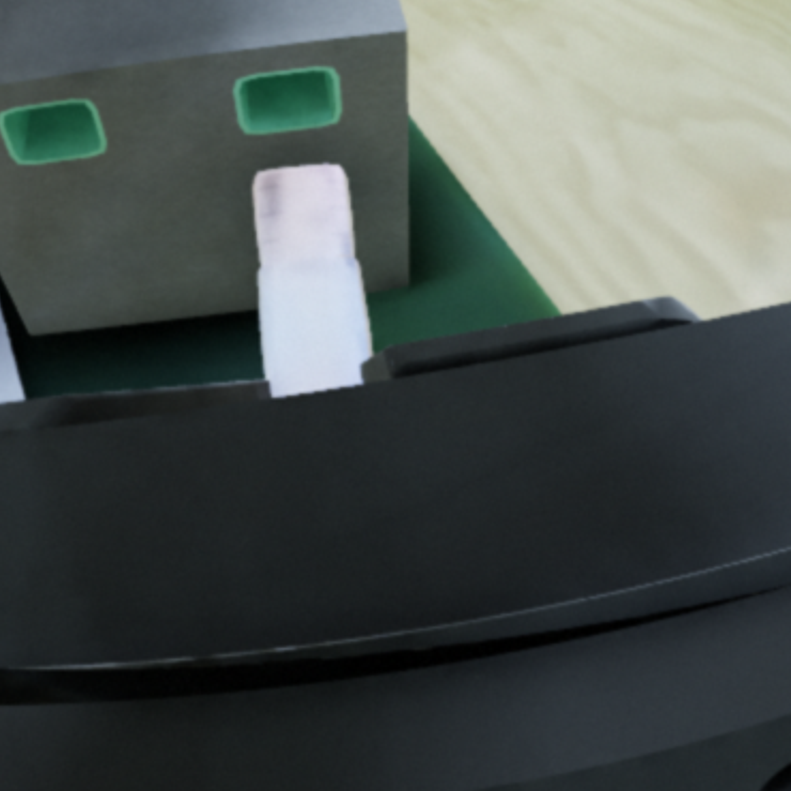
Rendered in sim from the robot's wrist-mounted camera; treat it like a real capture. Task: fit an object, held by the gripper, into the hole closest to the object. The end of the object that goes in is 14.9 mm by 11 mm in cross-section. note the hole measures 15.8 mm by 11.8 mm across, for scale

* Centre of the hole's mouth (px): (288, 101)
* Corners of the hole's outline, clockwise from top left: (237, 80), (332, 68), (336, 121), (246, 133)
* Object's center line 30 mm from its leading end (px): (315, 337)
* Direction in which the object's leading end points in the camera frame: [-0.11, -0.77, 0.63]
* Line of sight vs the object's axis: 48.9 deg
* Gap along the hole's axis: 14.2 mm
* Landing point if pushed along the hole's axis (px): (291, 120)
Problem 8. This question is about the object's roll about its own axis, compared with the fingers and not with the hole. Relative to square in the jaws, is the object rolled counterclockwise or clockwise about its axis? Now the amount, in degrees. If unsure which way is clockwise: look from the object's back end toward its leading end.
Clockwise, 5.7 deg
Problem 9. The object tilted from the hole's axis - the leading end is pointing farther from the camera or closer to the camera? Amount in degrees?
Closer, 4.0 deg
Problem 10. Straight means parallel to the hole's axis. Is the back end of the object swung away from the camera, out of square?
Yes
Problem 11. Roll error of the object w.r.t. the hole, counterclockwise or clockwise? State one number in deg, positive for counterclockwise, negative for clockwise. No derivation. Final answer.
-1.4
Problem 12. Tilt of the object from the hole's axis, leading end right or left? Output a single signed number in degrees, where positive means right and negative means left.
1.1
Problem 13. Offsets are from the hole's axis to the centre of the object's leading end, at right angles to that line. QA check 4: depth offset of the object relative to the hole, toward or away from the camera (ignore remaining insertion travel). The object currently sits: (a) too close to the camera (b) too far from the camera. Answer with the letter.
b
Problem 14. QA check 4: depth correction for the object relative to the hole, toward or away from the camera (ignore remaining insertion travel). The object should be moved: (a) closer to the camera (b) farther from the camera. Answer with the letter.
a
